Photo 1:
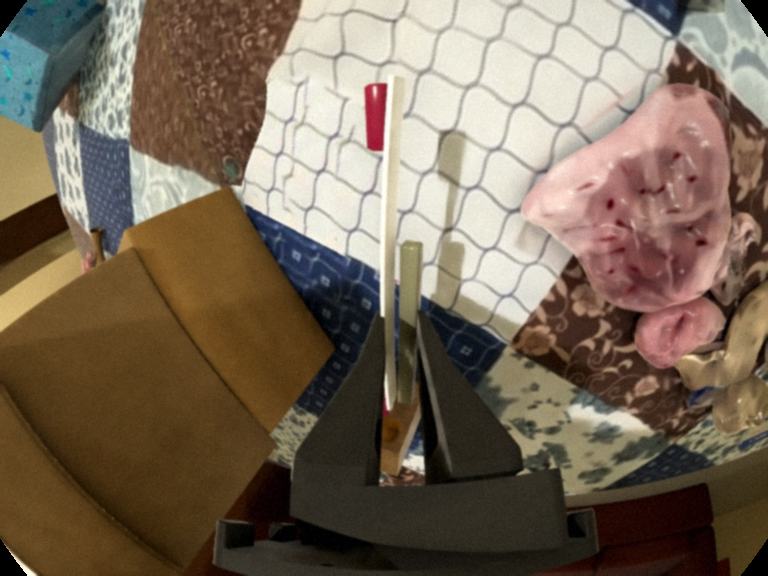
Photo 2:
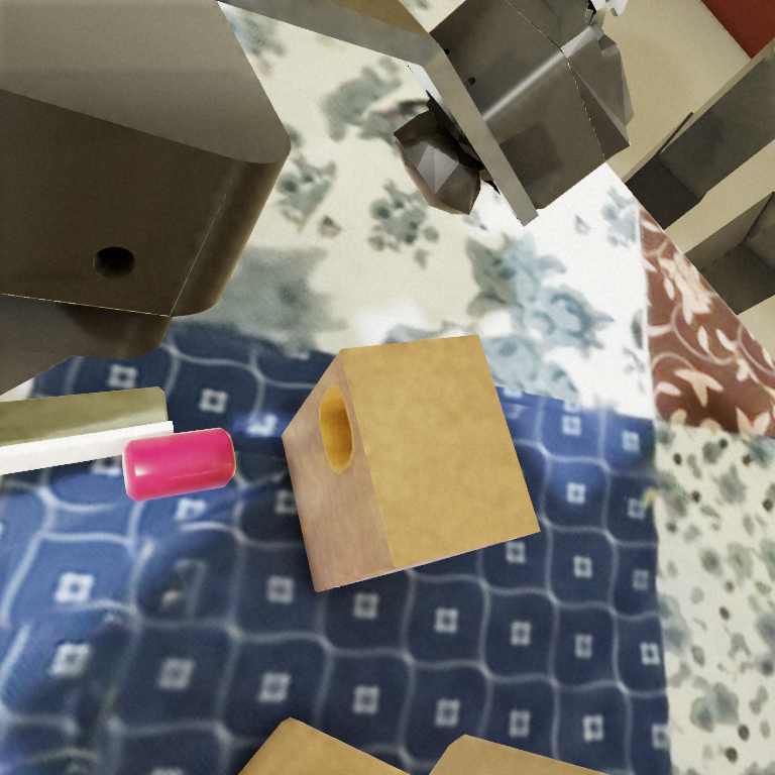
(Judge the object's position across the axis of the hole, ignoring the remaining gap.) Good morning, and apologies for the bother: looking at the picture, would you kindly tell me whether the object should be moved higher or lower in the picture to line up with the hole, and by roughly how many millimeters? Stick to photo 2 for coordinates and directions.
Higher, by 2.1 mm
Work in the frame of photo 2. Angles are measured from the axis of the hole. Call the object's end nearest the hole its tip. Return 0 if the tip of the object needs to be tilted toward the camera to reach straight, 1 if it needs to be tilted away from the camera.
0
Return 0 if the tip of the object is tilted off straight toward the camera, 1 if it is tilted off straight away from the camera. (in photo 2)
1
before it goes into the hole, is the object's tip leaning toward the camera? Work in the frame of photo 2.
no
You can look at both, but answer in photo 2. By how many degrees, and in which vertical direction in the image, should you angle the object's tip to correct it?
2° up
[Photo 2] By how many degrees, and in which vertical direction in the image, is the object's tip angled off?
2° down
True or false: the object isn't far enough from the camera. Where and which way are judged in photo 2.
True
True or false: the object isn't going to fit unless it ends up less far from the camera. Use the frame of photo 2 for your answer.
False
